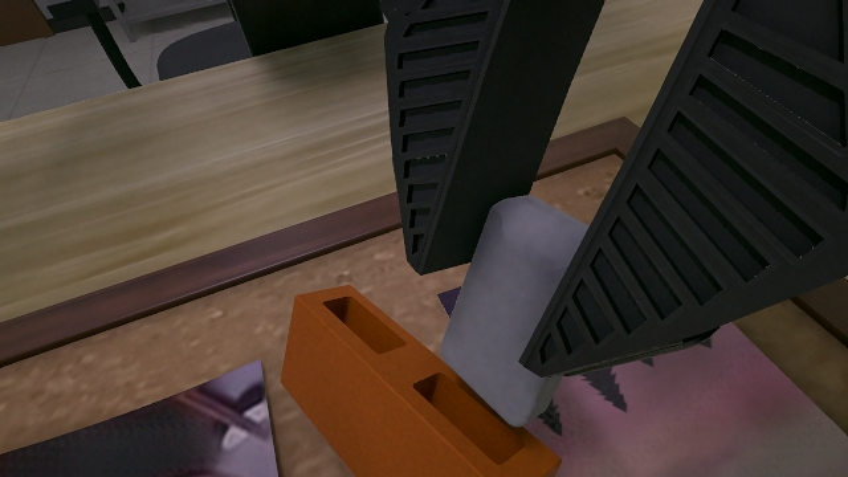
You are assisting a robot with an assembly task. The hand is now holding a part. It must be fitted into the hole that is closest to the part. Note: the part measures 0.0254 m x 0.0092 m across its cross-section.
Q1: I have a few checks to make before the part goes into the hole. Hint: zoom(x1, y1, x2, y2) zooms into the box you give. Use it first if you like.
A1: zoom(280, 47, 710, 477)
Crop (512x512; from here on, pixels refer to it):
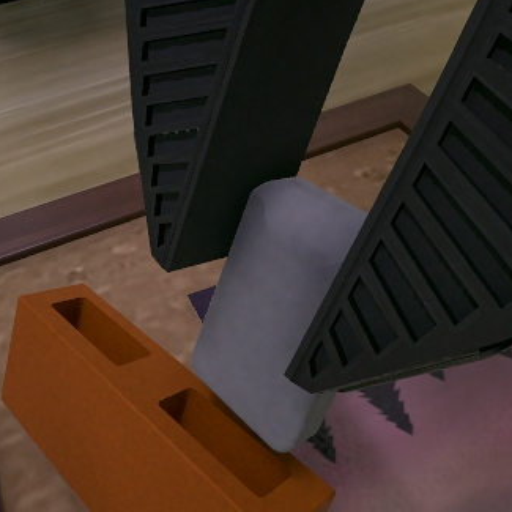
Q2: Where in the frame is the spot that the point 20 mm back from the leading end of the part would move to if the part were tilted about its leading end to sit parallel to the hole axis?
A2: (281,312)
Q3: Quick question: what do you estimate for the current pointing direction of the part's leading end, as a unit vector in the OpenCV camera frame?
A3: [-0.23, 0.86, 0.45]
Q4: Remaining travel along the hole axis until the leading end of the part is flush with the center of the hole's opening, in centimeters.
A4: 0.92 cm
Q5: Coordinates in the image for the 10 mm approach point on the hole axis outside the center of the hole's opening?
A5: (237,395)
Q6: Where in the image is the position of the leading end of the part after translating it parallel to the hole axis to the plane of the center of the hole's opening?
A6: (232,440)
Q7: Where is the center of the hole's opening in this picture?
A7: (222,436)
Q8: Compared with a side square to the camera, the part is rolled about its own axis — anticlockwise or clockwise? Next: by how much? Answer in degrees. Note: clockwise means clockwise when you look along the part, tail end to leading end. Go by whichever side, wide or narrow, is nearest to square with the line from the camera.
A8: 26° clockwise
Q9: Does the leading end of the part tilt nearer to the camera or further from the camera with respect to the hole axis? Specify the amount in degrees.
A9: 6° further
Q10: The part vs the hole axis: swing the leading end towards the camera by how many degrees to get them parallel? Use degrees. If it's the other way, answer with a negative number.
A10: 6
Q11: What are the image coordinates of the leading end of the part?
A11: (246,402)
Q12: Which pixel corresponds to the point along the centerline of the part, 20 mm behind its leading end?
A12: (281,318)
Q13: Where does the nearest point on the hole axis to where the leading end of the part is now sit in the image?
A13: (236,398)
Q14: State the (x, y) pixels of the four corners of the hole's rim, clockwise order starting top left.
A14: (155,402), (191,386), (294,473), (260,500)
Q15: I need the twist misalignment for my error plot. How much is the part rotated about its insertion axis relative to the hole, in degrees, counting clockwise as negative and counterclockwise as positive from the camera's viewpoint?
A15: -2°
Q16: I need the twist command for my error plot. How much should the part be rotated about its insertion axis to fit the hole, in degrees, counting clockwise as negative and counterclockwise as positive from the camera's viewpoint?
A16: 2°
